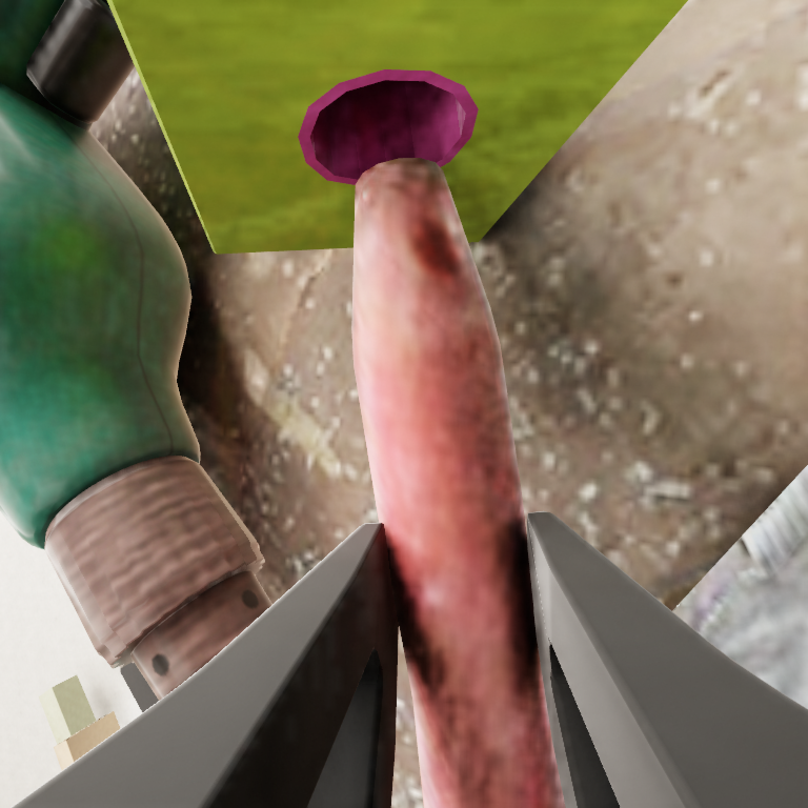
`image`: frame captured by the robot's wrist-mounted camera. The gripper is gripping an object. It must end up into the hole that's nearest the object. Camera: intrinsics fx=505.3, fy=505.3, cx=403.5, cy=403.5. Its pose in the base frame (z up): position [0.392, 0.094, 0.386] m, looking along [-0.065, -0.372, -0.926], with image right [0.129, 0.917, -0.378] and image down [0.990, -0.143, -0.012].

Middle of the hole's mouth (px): (387, 138)
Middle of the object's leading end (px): (398, 184)
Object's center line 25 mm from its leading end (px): (423, 361)
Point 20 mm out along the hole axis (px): (406, 282)
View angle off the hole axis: 59°
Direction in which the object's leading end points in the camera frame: [-0.14, -0.99, 0.04]
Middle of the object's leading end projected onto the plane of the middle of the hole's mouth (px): (393, 147)

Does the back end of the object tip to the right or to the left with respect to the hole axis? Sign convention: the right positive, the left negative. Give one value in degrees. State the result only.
1

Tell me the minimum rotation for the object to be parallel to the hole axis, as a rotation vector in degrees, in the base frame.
[0, -2, 0]

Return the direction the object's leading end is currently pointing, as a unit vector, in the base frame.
[-1.00, 0.00, 0.03]

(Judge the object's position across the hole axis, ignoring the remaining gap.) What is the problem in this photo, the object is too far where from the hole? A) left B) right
B

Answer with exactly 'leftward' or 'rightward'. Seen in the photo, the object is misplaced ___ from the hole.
rightward

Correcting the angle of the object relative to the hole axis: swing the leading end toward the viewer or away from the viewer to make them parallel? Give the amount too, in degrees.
1° away

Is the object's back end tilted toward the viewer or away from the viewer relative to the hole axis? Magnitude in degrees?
1° away

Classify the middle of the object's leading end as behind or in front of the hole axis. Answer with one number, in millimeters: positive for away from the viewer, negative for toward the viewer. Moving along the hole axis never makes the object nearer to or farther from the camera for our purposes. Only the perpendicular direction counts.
2.3

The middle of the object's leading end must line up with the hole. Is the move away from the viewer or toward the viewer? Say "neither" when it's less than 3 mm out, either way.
neither

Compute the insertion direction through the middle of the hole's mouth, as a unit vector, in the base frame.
[-1.00, 0.00, 0.00]

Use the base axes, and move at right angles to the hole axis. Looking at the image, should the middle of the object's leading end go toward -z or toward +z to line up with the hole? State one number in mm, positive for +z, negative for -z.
2.4

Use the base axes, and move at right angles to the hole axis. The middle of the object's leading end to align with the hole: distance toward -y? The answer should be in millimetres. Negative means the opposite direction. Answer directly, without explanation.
-0.1
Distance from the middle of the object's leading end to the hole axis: 2.4 mm
